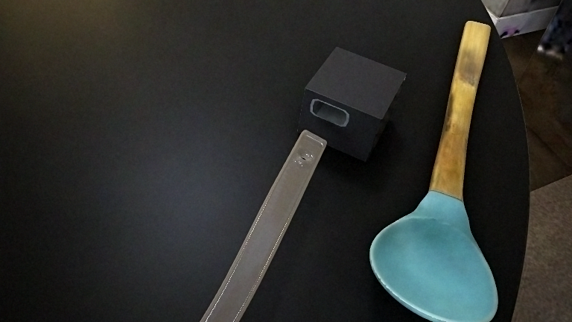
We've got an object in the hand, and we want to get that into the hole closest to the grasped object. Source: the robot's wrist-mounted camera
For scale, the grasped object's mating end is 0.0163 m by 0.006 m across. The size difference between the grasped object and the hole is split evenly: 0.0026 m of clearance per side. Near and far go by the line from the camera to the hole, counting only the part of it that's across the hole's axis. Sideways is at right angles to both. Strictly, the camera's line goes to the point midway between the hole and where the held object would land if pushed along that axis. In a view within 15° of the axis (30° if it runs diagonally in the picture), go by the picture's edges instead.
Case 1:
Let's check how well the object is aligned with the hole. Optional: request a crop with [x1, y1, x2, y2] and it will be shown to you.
[230, 90, 350, 210]
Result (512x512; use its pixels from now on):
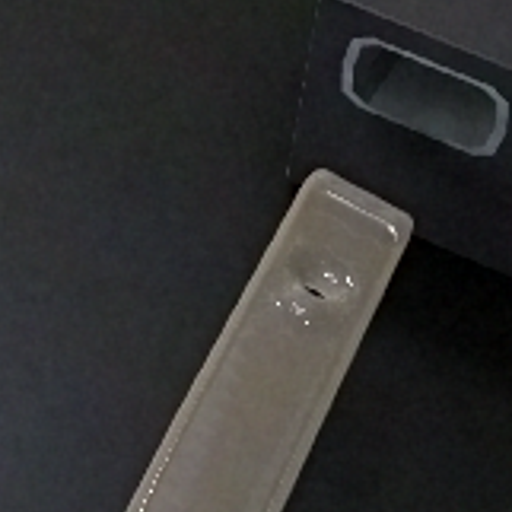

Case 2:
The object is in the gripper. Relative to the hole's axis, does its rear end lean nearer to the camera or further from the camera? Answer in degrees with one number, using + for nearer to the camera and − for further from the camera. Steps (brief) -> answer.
If it were straight, the object would be seen about 47° from end-on
It's seen about 41° from end-on
Its rear end leans 47 - 41 = 6° nearer to the camera, so its leading end points further from the camera
=> 6

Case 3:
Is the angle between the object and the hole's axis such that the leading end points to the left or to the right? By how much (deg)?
left, 4 degrees

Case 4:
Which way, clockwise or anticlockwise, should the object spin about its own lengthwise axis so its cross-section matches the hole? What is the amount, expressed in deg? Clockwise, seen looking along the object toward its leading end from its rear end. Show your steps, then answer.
Across its leading end, its midline runs from (310, 172) to (413, 228)
Matched to the hole, that would run from (307, 180) to (416, 220)
So it's rolled about 12° clockwise
=> anticlockwise, 12 degrees

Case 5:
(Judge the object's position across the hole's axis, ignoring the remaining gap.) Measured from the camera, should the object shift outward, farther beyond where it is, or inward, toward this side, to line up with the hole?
Inward
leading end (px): (361, 200)
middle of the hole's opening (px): (423, 96)
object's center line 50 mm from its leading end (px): (230, 449)
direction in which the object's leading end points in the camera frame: [0.35, -0.62, 0.70]
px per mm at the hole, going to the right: 7.3
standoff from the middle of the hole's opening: 17.2 mm
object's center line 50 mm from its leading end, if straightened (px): (190, 458)
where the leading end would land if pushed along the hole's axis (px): (412, 124)
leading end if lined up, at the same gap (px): (372, 172)
